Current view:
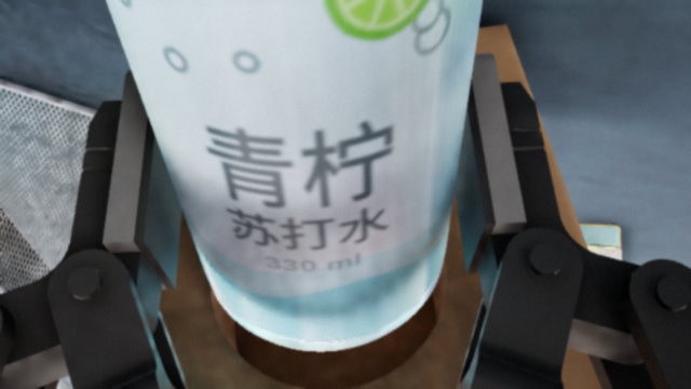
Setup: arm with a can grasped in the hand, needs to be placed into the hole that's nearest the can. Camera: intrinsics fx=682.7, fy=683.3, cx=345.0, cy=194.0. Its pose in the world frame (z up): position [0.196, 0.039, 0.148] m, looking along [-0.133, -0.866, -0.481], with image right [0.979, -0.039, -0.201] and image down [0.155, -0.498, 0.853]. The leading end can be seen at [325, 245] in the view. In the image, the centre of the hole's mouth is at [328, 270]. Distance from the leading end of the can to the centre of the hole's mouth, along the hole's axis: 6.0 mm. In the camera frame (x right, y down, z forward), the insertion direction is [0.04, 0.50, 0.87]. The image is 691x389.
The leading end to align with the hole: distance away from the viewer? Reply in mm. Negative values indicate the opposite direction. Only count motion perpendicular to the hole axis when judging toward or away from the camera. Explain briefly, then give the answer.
Leading end at [325, 245], hole at [328, 270]
Gap along the axis ≈ 6.0 mm
Pushed straight in, it lands at [326, 256]
Its miss has a component of 14.0 px away from the viewer
Scale that way ≈ 3.82 px/mm
Offset = 14.0 / 3.82 = 3.7 mm
Answer: -3.7

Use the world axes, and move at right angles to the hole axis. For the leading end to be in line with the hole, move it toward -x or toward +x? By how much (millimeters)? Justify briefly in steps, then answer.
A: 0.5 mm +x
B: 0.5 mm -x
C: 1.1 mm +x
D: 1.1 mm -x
Move to the right ≈ -0.2 mm, along [0.94, 0.00, -0.35]
Move away from the viewer ≈ -3.7 mm, along [-0.35, 0.00, -0.94]
x: -0.2 × 0.94 + -3.7 × -0.35 = 1.1 mm
Answer: C

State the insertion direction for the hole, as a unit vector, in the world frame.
[0.00, -1.00, 0.00]

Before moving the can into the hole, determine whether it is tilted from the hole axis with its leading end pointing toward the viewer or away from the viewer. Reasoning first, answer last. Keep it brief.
If it were straight, the can would be seen about 26° from end-on
It's seen about 34° from end-on
Its tail end leans 34 - 26 = 8° away from the viewer, so its leading end points toward the viewer
Answer: toward

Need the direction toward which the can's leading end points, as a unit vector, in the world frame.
[0.02, -0.99, 0.15]

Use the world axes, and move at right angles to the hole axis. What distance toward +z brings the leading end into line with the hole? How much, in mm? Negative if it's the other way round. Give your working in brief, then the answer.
Move to the right ≈ -0.2 mm, along [0.94, 0.00, -0.35]
Move away from the viewer ≈ -3.7 mm, along [-0.35, 0.00, -0.94]
z: -0.2 × -0.35 + -3.7 × -0.94 = 3.5 mm
Answer: 3.5
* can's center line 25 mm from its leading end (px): [318, 177]
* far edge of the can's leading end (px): [311, 159]
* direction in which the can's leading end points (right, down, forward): [0.03, 0.62, 0.78]
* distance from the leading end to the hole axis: 3.7 mm
